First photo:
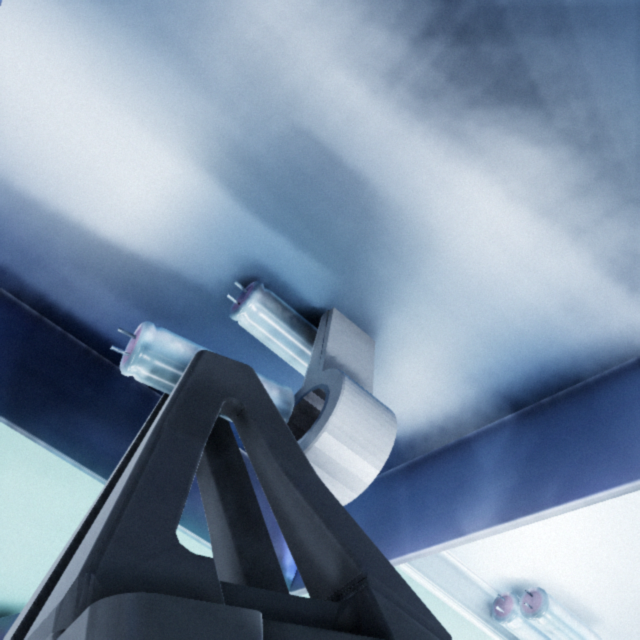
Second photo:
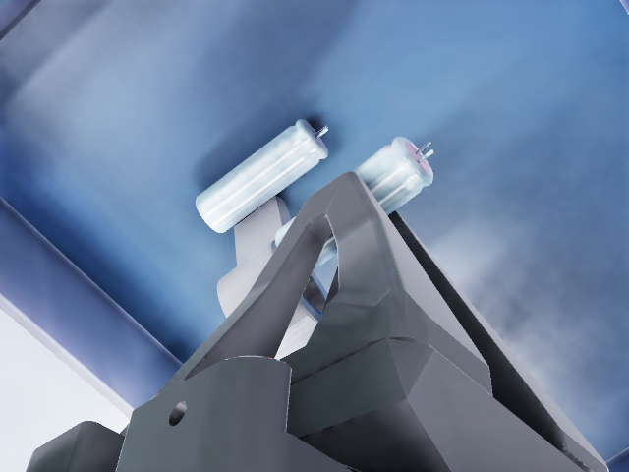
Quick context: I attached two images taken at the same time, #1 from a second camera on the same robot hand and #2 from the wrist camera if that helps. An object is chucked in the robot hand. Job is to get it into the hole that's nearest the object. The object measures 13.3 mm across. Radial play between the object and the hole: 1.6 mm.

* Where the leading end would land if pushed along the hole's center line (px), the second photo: x=286, y=257
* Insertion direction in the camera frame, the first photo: [0.74, 0.60, 0.30]
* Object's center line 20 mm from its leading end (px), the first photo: x=210, y=381
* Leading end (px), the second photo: x=291, y=253
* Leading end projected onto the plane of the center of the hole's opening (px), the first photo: x=286, y=417
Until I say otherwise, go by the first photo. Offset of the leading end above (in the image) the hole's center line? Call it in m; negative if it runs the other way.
-0.002
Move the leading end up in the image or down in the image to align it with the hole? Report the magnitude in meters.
0.002 m up
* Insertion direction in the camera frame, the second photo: [-0.79, 0.58, 0.20]
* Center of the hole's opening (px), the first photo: x=302, y=417
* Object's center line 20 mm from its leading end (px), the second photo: x=350, y=208
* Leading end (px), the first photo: x=281, y=413
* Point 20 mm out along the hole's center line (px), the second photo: x=369, y=239
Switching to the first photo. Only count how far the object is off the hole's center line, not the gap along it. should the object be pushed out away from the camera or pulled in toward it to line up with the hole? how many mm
pulled in toward the camera, 9 mm
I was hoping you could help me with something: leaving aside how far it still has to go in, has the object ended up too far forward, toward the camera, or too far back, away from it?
back
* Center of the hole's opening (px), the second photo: x=306, y=285
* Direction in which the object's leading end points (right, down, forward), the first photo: [0.82, 0.43, 0.37]
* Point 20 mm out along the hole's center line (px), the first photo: x=237, y=368
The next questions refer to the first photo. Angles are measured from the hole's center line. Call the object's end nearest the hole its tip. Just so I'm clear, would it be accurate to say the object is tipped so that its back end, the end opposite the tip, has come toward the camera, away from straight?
Yes
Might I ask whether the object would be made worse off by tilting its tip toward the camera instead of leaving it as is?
No
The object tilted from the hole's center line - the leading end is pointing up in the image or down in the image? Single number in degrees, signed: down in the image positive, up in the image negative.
-10.9
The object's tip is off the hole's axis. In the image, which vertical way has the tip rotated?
Up
